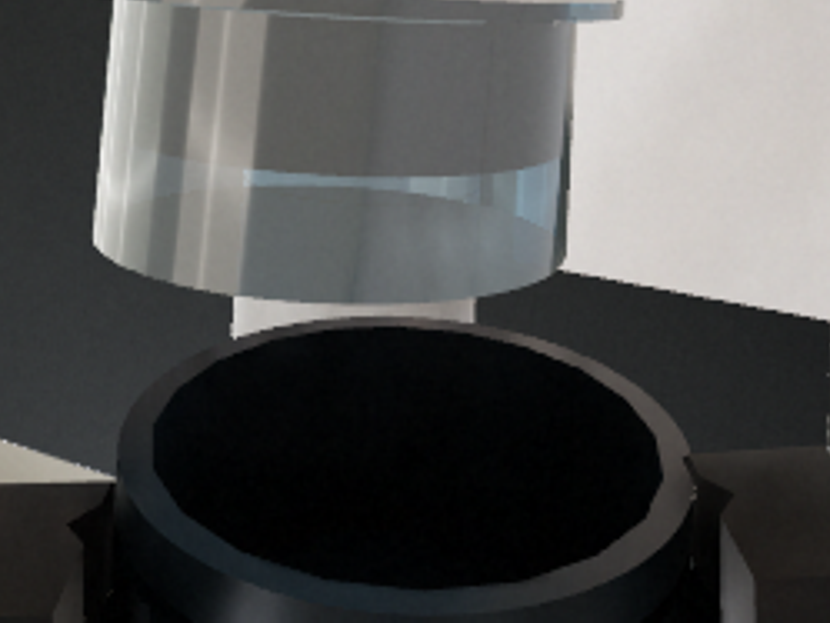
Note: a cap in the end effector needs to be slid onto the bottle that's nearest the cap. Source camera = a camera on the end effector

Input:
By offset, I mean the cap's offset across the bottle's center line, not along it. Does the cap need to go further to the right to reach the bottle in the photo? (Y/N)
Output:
N
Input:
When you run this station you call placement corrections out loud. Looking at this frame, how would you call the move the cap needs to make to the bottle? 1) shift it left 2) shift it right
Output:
1
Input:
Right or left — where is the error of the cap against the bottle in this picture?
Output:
Right
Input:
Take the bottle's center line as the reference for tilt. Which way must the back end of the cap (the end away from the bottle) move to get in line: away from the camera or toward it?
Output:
Toward it
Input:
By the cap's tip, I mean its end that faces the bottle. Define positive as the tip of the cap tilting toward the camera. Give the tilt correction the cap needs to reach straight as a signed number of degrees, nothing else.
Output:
-6
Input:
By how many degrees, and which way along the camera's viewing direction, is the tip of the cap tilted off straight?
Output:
6° toward the camera
